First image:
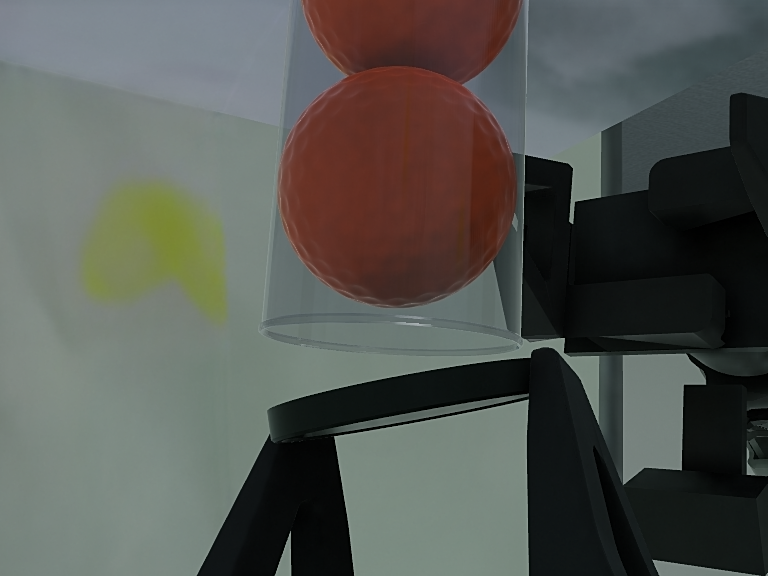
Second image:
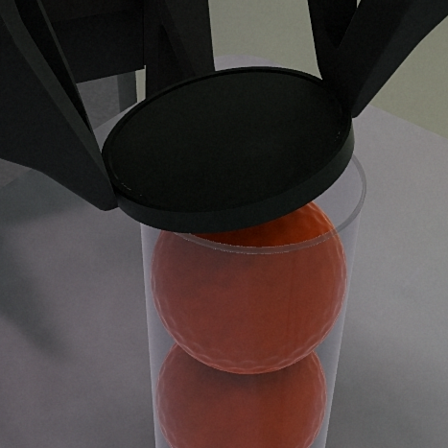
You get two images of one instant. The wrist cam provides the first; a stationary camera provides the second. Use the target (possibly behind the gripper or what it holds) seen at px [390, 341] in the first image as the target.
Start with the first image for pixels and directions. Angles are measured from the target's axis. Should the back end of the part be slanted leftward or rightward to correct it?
It should be slanted leftward.
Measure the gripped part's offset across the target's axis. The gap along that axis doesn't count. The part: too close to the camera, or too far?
Too close
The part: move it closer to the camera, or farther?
Farther
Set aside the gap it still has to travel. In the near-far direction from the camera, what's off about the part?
It's too near the camera.
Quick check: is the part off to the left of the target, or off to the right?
It's off to the right.
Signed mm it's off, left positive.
-3.5 mm
